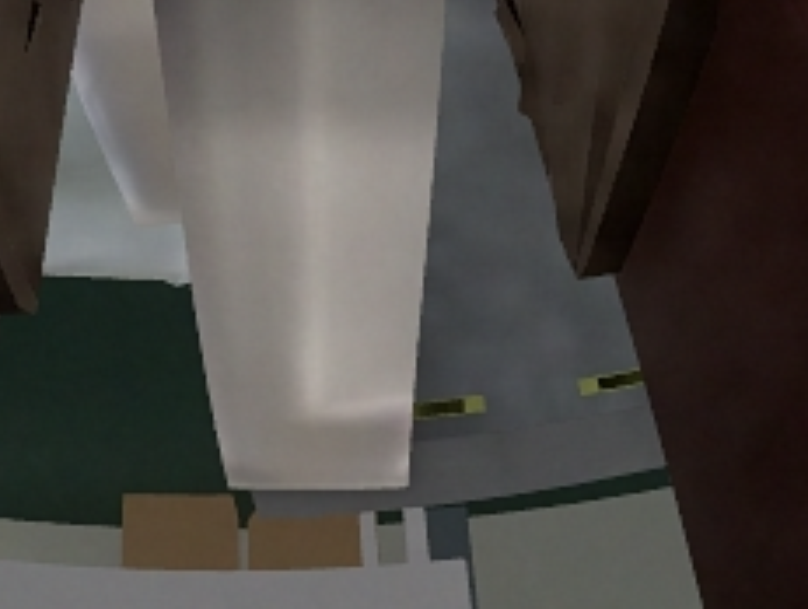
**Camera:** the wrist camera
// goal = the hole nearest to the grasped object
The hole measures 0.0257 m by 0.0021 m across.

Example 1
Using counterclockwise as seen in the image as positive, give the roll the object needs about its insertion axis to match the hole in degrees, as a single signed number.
6
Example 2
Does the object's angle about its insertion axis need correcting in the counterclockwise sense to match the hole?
Yes.
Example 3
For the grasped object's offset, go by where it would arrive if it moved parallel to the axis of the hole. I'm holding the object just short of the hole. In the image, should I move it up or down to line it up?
up
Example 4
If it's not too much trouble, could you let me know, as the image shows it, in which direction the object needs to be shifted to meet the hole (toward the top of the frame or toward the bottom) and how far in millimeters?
Toward the top of the frame, 12 mm
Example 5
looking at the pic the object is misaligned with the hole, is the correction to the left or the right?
to the right
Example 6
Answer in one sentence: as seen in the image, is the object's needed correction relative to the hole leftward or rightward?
Its needed correction is rightward.
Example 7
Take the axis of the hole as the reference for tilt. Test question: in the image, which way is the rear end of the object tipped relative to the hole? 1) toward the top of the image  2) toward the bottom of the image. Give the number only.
1
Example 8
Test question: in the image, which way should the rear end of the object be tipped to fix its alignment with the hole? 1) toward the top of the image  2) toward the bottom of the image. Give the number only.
2
